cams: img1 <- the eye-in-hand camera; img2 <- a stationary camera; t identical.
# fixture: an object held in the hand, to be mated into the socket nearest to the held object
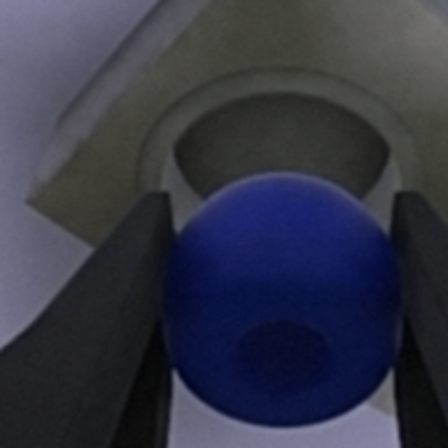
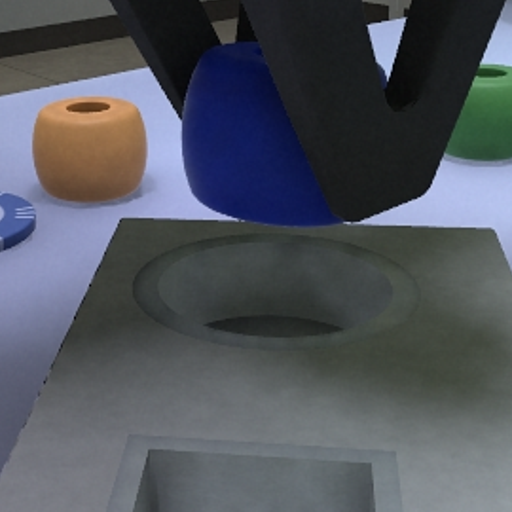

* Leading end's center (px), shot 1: (282,250)
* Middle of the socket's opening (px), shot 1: (280,193)
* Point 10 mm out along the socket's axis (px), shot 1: (280,239)
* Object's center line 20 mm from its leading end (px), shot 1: (282,352)
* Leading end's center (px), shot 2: (277,204)
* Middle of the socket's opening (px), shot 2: (273,285)
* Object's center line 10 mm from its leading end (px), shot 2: (284,134)
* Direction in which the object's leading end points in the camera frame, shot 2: [-0.06, 0.96, 0.28]
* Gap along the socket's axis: 12 mm
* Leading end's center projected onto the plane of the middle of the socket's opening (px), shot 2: (276,285)
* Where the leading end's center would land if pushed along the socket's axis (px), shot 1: (282,192)
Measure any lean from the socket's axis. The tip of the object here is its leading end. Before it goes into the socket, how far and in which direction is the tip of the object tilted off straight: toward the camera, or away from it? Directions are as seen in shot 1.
6° away from the camera
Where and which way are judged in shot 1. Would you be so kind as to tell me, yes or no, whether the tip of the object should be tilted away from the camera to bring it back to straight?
No
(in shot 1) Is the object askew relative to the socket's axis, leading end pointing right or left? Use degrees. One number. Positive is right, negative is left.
0
